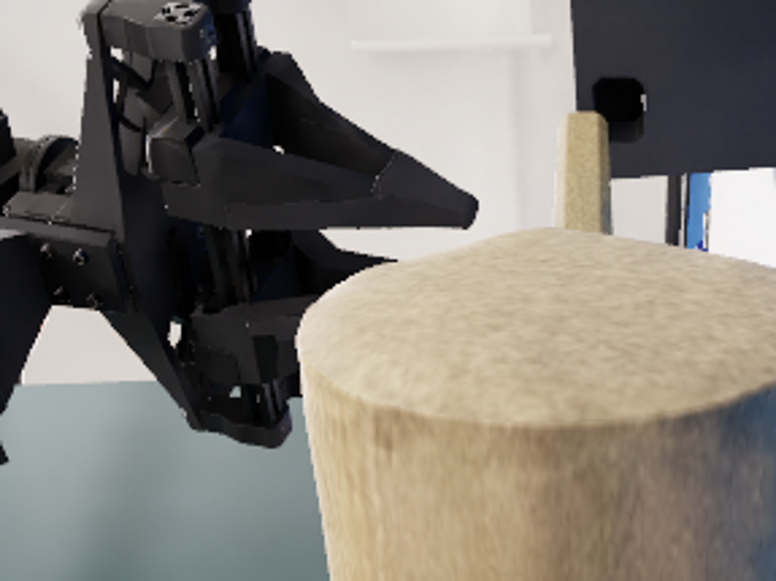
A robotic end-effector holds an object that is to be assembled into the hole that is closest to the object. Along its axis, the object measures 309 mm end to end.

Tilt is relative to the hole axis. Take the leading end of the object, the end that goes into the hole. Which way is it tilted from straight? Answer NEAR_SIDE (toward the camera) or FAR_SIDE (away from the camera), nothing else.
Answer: FAR_SIDE

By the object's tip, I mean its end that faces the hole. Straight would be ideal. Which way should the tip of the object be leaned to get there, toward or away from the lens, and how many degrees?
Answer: Toward the lens, 15.7°

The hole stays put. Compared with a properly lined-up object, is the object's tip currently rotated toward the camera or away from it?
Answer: The tip is rotated 15.7° away from the camera.

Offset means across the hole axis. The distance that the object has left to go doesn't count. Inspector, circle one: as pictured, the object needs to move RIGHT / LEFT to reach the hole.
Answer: Right

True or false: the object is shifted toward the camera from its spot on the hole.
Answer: True
